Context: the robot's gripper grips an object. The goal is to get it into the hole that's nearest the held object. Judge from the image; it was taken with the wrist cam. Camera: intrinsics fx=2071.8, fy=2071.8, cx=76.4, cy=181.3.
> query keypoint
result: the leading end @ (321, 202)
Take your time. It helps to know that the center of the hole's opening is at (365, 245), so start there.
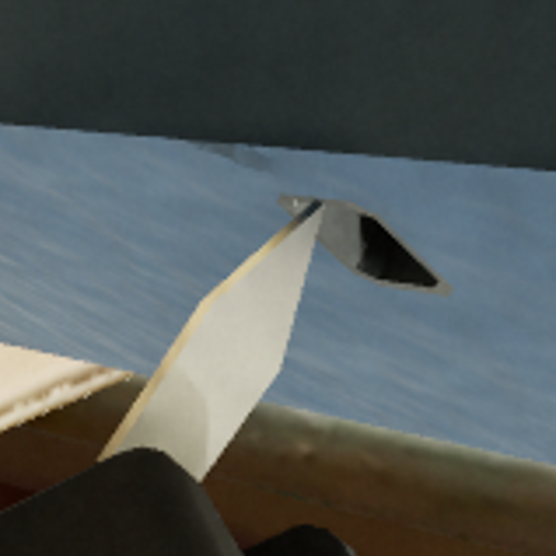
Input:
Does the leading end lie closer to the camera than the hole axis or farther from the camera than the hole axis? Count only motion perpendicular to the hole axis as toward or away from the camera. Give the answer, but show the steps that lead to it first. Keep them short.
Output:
Leading end at (321, 202), hole at (365, 245)
Gap along the axis ≈ 0.9 mm
Pushed straight in, it lands at (328, 186)
Its miss has a component of 37.4 px closer to the camera
Scale that way ≈ 6.51 px/mm
Offset = 37.4 / 6.51 = 5.7 mm
=> Closer
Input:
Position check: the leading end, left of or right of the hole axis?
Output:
Left
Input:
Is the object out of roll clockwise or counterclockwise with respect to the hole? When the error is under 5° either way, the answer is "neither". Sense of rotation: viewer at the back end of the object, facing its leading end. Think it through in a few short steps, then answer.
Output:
Across its leading end, its midline runs from (315, 195) to (327, 208)
Matched to the hole, that would run from (315, 195) to (327, 208)
So it's rolled about 0°
=> neither
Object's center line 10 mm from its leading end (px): (215, 364)
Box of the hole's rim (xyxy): [281, 200, 448, 290]
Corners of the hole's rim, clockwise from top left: (281, 200), (365, 210), (448, 290), (364, 277)
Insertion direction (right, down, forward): [0.45, -0.84, 0.29]
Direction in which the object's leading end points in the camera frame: [0.55, -0.80, 0.25]
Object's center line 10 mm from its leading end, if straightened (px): (235, 374)
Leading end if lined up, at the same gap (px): (357, 260)
